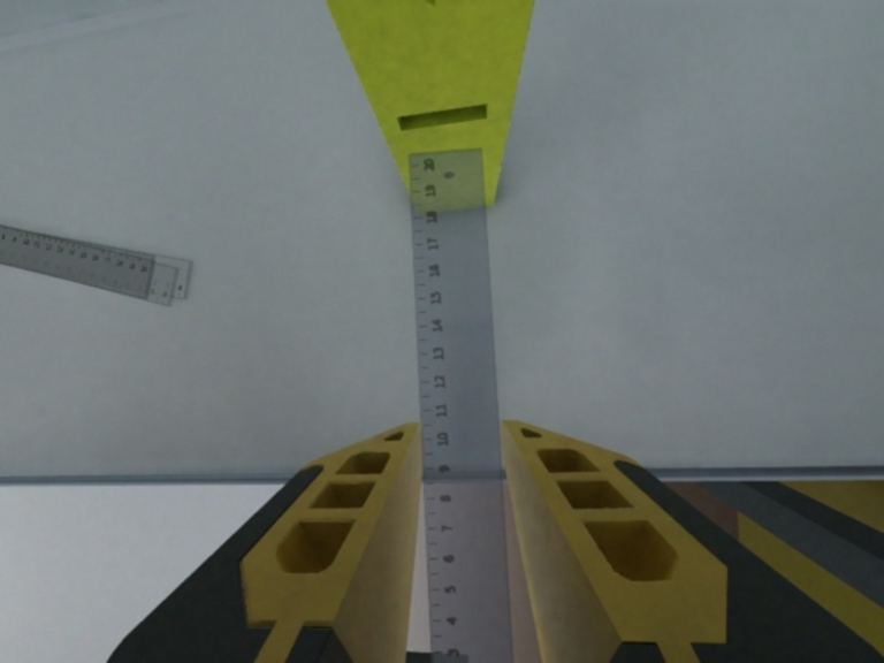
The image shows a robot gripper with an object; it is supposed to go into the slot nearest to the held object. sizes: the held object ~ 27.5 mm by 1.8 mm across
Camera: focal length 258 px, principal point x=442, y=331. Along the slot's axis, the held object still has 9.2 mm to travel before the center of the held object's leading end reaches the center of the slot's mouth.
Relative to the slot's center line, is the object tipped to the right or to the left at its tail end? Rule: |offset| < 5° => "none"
none

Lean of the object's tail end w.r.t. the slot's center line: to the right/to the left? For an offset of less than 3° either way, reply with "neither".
neither

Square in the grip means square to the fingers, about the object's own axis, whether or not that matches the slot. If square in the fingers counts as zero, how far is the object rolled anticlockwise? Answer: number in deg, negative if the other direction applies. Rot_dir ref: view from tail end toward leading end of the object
-1

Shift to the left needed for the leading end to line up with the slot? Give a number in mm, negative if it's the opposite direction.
0

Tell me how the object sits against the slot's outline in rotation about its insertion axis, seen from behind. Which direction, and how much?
Clockwise, 3 degrees

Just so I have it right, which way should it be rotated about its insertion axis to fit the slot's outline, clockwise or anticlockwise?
Anticlockwise

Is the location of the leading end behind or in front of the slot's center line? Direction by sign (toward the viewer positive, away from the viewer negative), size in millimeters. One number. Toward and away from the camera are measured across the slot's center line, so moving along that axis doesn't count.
-5

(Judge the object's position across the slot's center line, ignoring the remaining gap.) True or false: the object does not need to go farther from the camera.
True

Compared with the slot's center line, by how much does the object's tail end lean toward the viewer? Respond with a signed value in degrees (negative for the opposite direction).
3

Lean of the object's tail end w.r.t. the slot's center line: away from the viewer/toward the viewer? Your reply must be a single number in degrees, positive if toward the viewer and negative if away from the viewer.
3

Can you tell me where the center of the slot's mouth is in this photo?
x=442, y=117

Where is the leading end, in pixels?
x=445, y=152

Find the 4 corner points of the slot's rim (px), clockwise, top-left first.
x=396, y=117, x=488, y=103, x=487, y=118, x=401, y=130

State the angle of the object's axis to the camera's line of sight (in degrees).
52°

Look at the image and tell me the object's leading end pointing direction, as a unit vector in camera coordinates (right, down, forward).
[-0.05, -1.00, 0.06]

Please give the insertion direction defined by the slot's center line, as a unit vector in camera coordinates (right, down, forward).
[-0.06, -1.00, 0.00]

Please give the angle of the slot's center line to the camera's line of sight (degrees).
50°

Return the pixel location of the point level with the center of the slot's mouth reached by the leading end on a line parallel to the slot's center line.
x=443, y=127

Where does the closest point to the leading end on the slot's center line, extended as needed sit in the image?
x=444, y=143

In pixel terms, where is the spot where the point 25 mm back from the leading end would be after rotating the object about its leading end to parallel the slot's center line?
x=449, y=218
